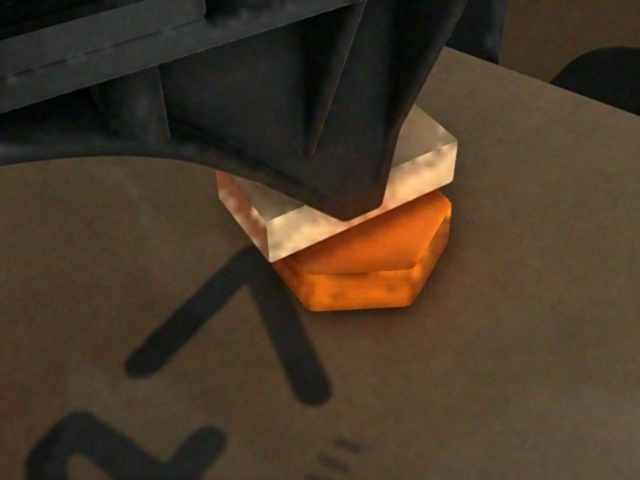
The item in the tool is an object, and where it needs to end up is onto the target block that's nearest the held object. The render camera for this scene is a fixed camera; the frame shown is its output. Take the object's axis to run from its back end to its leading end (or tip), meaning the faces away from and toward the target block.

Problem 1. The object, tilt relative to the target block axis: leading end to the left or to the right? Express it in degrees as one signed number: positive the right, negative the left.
-1
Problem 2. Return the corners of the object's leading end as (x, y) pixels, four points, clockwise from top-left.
[218, 199], [393, 128], [454, 182], [269, 265]
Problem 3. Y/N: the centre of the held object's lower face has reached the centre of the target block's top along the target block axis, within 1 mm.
no
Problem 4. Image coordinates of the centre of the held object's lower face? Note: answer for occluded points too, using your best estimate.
[337, 190]
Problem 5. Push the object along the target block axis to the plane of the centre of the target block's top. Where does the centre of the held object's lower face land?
[337, 199]
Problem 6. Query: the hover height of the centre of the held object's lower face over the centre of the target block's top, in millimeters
3.0 mm
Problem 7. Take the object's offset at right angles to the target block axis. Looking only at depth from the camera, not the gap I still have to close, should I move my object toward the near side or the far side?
Toward the near side.
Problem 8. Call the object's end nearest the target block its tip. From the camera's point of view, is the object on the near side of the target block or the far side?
The far side.
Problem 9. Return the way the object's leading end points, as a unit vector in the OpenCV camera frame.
[0.02, 0.70, 0.71]
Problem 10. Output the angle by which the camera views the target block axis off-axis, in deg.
47 degrees
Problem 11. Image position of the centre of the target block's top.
[354, 207]
